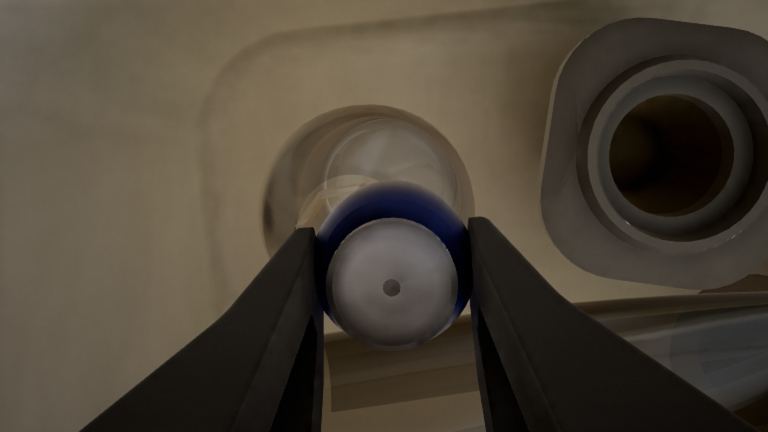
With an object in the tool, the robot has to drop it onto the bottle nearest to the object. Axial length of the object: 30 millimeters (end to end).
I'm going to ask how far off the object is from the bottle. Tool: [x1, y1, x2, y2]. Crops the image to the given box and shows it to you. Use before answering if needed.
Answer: [190, 42, 580, 432]
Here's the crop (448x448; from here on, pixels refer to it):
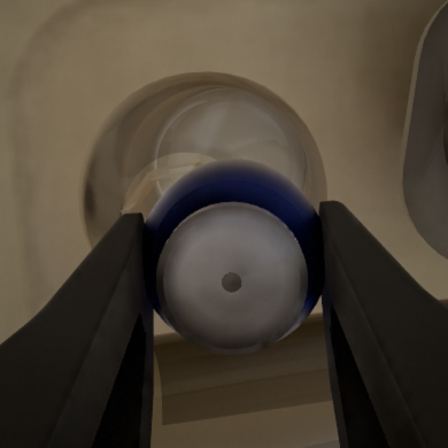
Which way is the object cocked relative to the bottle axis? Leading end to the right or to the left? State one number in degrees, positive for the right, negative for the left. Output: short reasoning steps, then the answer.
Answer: Leading end at [234, 244]
30 mm back along its center line: [231, 282]
If it were straight, that would be at [224, 280]
The difference has a component of 6.9 px to the right
At about 8.34 px/mm, that's 6.9 / 8.34 = 0.8 mm
Its back end leans asin(0.8 / 30) = 2° that way, so its leading end points to the left
Answer: -2
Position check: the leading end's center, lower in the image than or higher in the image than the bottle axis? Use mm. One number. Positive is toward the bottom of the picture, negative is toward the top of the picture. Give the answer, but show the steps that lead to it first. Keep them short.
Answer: Leading end at [234, 244], bottle at [180, 224]
Gap along the axis ≈ 18.1 mm
Pushed straight on, it lands at [238, 229]
Its miss has a component of 4.4 px toward the bottom of the picture
Scale that way ≈ 5.72 px/mm
Offset = 4.4 / 5.72 = 0.8 mm
Answer: +0.8
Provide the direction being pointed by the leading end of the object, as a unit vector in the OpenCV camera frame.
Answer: [0.02, -0.10, 0.99]
